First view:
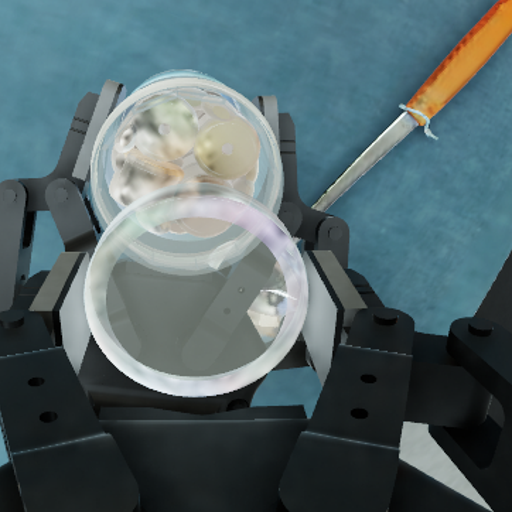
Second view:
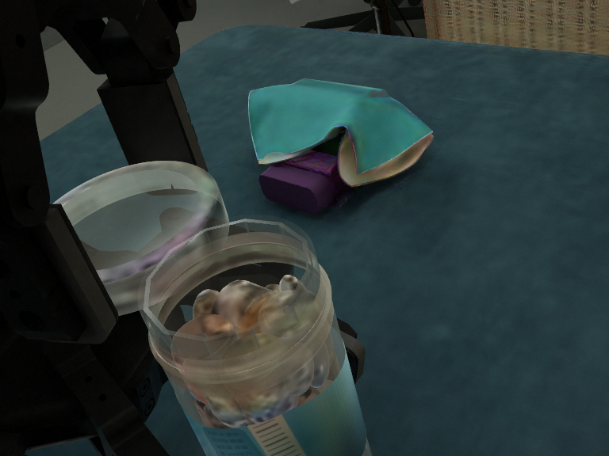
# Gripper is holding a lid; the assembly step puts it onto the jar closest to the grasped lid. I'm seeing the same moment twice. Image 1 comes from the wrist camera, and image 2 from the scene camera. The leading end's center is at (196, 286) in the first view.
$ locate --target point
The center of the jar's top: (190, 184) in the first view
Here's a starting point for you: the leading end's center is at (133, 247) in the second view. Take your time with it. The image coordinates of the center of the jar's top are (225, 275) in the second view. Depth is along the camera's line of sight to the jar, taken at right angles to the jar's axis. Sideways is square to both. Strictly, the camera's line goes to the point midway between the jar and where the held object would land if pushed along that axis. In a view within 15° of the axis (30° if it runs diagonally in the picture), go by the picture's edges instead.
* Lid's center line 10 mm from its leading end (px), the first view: (197, 303)
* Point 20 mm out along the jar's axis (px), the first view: (191, 206)
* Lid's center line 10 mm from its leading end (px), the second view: (120, 219)
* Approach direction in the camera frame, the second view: [0.22, 0.77, 0.60]
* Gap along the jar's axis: 11.7 mm
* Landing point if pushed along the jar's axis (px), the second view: (148, 277)
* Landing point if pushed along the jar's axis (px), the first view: (194, 269)
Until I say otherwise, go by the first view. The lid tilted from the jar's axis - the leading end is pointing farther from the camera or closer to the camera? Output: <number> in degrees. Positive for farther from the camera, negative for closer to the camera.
0
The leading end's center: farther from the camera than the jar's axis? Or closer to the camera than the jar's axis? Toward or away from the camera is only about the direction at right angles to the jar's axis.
Farther
